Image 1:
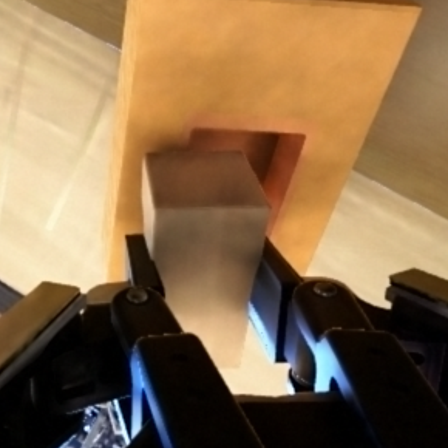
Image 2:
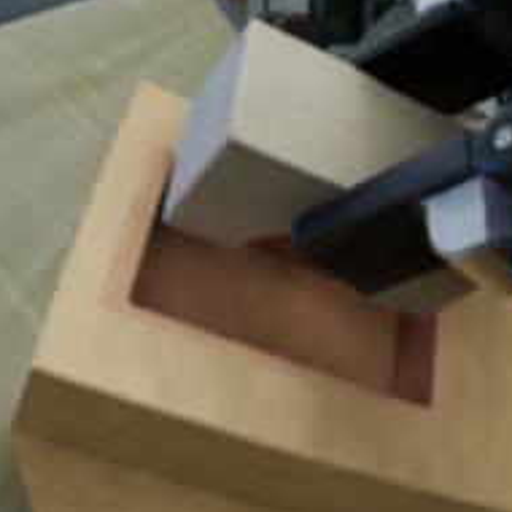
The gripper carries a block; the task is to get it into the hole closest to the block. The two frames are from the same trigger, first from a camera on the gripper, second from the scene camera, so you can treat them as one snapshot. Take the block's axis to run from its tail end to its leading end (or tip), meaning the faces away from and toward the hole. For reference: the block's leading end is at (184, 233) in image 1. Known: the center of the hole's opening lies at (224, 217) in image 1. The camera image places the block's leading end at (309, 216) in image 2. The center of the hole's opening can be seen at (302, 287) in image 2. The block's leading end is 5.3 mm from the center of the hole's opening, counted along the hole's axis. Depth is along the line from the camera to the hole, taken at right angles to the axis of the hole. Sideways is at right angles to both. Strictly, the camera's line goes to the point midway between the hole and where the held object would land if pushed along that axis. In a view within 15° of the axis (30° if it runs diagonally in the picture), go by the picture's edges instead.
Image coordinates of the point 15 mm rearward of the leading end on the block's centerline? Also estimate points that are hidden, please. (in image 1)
(193, 264)
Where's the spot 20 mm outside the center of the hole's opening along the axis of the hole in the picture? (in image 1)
(238, 261)
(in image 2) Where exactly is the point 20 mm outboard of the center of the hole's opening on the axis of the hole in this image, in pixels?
(351, 239)
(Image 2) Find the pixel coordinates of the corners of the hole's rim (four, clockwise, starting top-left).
(172, 161), (439, 275), (431, 410), (126, 302)
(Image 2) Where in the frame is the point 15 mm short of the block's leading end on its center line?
(349, 180)
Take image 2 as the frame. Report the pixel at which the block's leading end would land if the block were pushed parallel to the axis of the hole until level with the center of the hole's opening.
(297, 229)
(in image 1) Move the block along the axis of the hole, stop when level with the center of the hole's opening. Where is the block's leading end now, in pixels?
(182, 222)
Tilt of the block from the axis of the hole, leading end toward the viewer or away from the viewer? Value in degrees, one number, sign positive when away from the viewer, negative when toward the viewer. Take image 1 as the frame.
4
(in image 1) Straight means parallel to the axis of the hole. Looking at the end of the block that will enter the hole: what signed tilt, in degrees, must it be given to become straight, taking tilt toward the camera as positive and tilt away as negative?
4°
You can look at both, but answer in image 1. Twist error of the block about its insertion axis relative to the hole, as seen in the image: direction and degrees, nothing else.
counterclockwise 5°
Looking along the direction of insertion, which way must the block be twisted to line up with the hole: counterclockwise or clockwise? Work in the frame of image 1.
clockwise
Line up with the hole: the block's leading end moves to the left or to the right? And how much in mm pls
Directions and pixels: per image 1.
14 mm right
